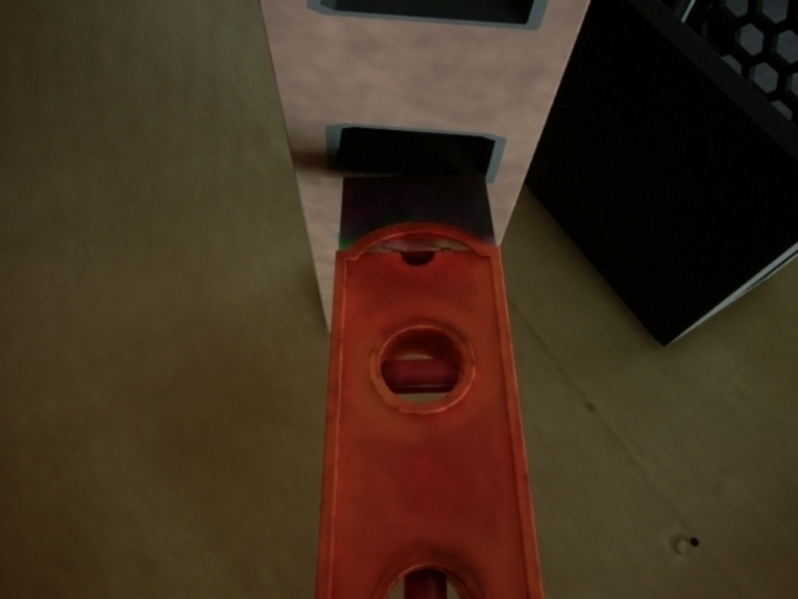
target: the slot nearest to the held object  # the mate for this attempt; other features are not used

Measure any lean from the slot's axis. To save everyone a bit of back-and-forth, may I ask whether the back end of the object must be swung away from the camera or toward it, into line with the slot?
Away
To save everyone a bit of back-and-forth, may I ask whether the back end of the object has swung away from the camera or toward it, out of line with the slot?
Toward
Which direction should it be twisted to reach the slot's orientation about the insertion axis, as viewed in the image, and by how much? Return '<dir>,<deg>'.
clockwise,2
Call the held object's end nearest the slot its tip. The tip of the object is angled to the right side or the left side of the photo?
It is angled to the left side.
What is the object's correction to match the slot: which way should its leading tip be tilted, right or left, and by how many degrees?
Right, 5 degrees
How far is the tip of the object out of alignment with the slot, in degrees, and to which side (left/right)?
5 degrees, left
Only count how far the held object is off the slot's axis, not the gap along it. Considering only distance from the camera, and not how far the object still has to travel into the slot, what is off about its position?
It is too far from the camera
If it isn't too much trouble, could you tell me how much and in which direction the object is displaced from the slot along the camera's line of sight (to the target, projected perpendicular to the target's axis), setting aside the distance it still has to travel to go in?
6.4 mm away from the camera
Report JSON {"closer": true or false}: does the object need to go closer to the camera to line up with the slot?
{"closer": true}
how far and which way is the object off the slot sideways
0.6 mm right
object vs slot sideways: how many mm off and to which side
0.6 mm, right
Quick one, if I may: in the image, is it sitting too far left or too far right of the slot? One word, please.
right
